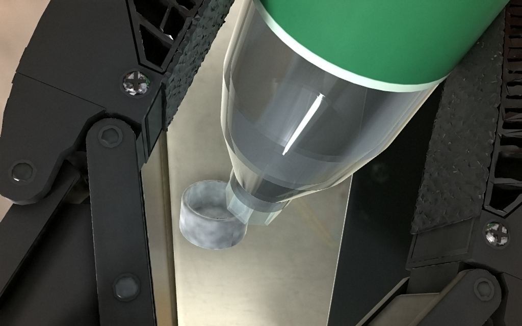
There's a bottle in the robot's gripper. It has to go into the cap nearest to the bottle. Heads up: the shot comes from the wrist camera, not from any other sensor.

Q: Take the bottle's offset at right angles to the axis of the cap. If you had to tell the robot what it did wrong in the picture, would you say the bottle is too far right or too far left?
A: I'd say it's too far right.
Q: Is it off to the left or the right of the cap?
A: right
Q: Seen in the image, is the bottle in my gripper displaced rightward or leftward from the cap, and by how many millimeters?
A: Rightward, 14.5 mm
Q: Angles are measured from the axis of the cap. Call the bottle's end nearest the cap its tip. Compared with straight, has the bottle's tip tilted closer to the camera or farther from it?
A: Farther from the camera.
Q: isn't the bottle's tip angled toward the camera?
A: no
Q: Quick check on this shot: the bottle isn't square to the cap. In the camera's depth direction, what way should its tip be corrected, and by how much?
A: Toward the camera, 18.8°
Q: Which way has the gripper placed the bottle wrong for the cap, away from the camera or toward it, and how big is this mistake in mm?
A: Toward the camera, 6.2 mm.
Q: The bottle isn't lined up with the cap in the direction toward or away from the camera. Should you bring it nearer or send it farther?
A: Farther
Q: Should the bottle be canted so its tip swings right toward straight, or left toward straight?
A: Right
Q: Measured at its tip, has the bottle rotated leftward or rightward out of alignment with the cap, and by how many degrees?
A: Leftward, 9.7°
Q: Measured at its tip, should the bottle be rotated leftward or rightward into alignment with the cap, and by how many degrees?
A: Rightward, 9.7°
